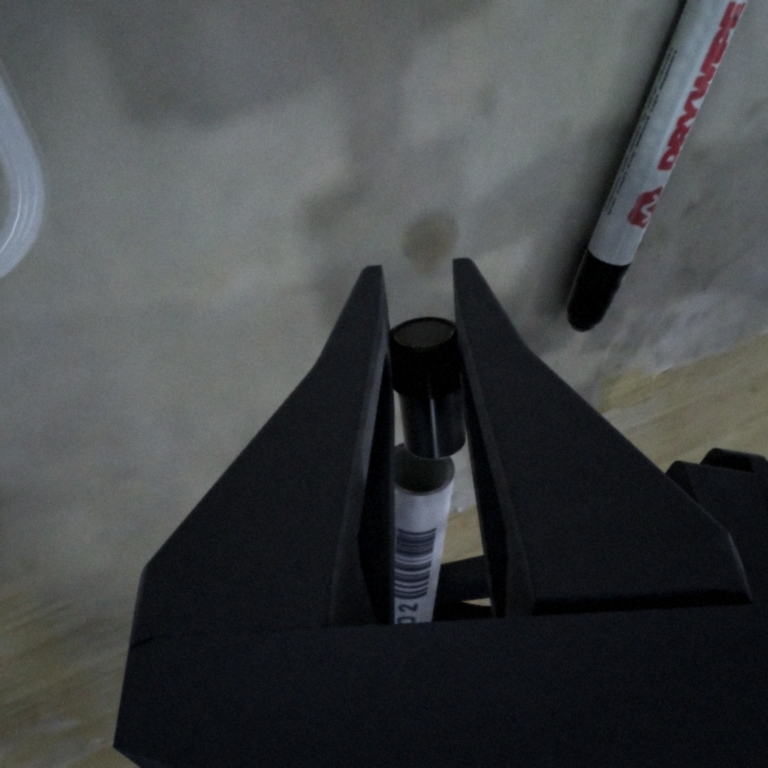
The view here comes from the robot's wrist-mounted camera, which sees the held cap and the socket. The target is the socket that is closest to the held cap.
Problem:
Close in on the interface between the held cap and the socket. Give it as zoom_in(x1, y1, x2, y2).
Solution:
zoom_in(300, 280, 580, 560)
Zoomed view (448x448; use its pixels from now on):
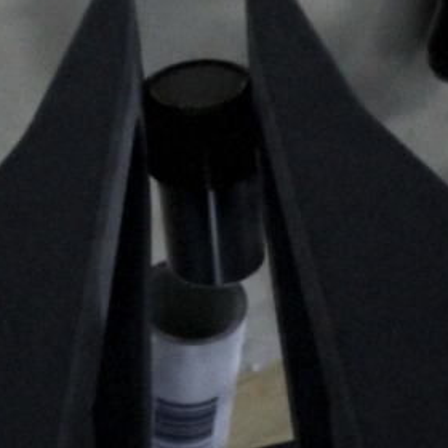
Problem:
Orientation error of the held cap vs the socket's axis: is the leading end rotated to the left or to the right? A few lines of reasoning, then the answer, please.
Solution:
Leading end at [216, 259]
20 mm back along its center line: [201, 113]
If it were straight, that would be at [232, 134]
The difference has a component of 33.8 px to the left
At about 9.12 px/mm, that's 33.8 / 9.12 = 3.7 mm
Its back end leans asin(3.7 / 20) = 11° that way, so its leading end points to the right
Final answer: Right
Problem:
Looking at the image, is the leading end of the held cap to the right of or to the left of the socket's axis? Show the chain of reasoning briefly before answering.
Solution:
Leading end at [216, 259], socket at [189, 299]
Gap along the axis ≈ 5.0 mm
Pushed straight in, it lands at [212, 287]
Its miss has a component of 21.7 px to the right
Scale that way ≈ 8.29 px/mm
Offset = 21.7 / 8.29 = 2.6 mm
Final answer: Right
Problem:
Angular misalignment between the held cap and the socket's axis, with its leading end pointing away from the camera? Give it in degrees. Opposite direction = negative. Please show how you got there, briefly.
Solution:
Leading end at [216, 259]
20 mm back along its center line: [201, 113]
If it were straight, that would be at [232, 134]
The difference has a component of 21.9 px further from the camera
At about 5.98 px/mm, that's 21.9 / 5.98 = 3.7 mm
Its back end leans asin(3.7 / 20) = 11° that way, so its leading end points nearer to the camera
Final answer: -11
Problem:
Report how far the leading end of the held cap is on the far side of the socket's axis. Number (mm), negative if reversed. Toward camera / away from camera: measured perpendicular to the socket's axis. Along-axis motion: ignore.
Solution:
2.3
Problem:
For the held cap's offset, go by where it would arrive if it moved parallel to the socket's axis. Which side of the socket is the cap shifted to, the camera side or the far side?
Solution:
The far side, 2.3 mm.
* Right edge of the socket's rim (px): [240, 305]
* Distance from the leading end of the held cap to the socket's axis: 3.5 mm
